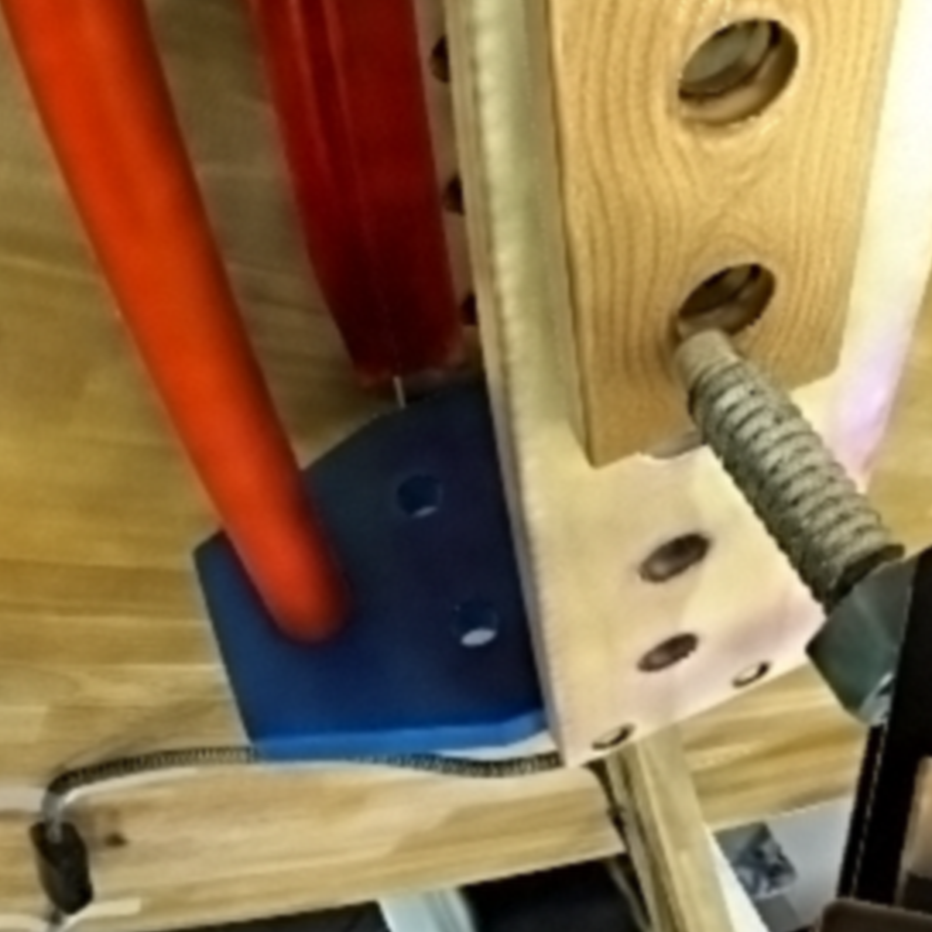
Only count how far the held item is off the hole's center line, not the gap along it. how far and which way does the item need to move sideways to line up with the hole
6.0 mm right

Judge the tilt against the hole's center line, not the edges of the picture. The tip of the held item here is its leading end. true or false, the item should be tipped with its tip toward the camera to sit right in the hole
true

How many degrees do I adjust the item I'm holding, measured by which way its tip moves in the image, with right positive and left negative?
2°

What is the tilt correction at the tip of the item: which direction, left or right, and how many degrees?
Right, 2°
